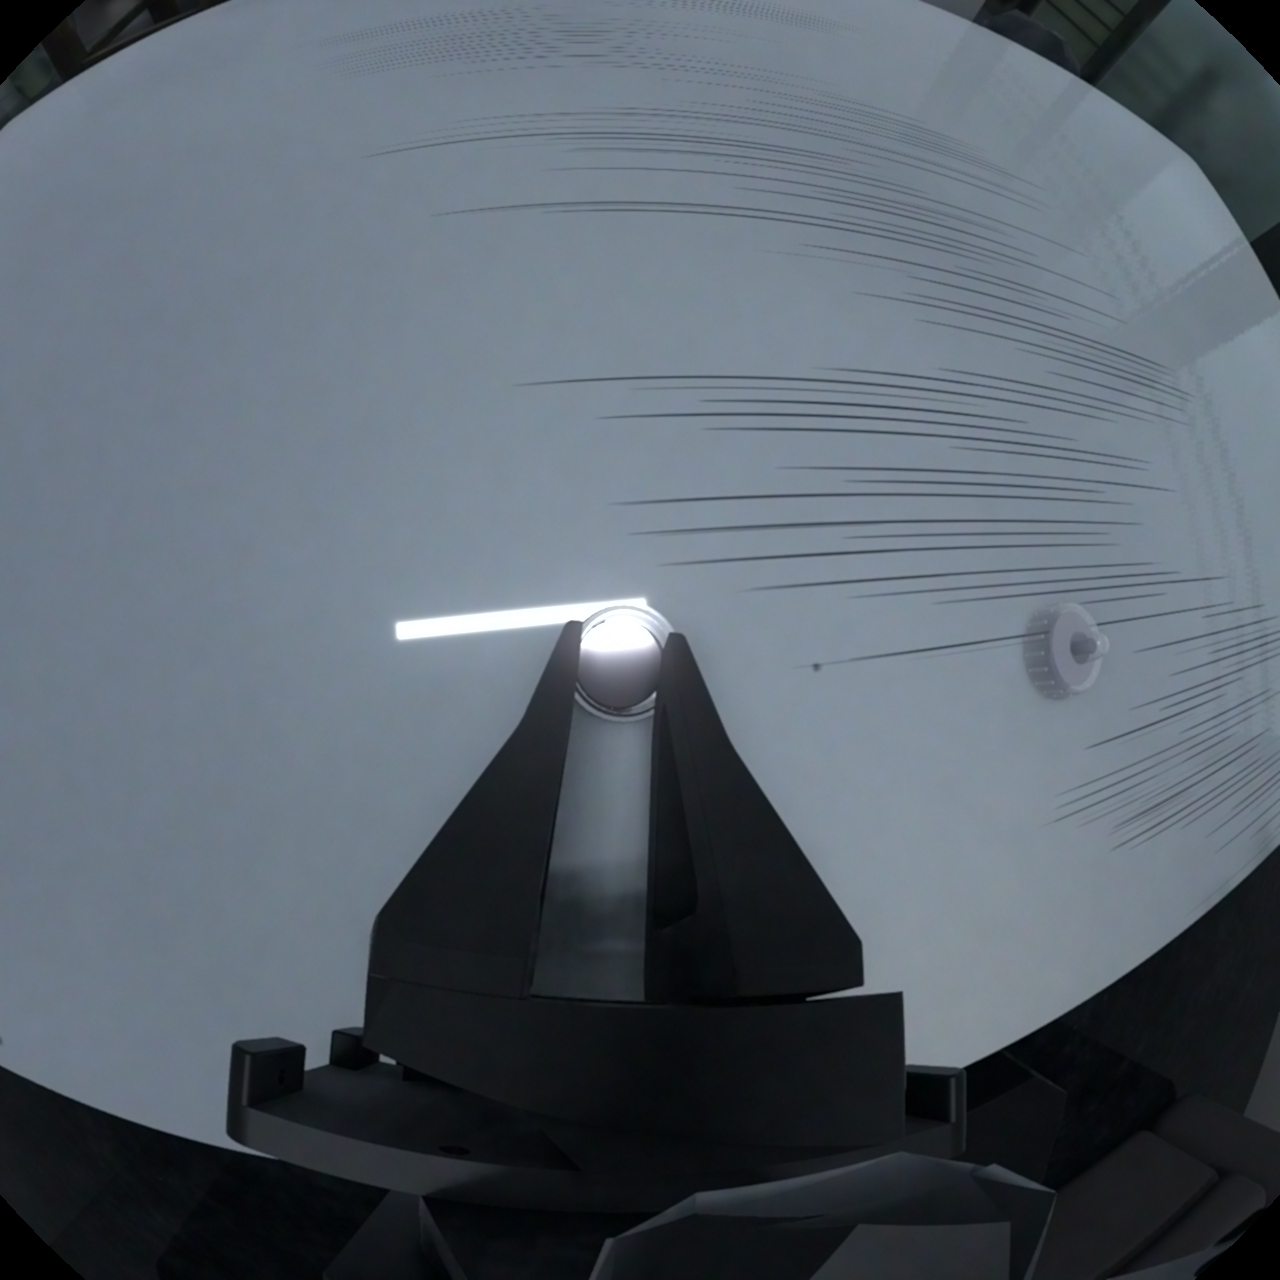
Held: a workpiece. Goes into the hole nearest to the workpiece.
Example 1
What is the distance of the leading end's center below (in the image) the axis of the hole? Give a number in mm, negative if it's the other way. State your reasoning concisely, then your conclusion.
Leading end at (618, 665), hole at (625, 658)
Gap along the axis ≈ 3.0 mm
Pushed straight in, it lands at (617, 666)
Its miss has a component of 7.3 px down in the image
Scale that way ≈ 4.28 px/mm
Offset = 7.3 / 4.28 = 1.7 mm
Answer: 1.7
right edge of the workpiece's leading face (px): (661, 665)
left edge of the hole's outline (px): (577, 658)
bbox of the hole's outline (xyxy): [577, 612, 672, 707]
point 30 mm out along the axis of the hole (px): (642, 646)
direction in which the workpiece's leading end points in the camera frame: [-0.13, 0.12, 0.98]
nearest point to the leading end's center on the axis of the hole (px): (627, 657)
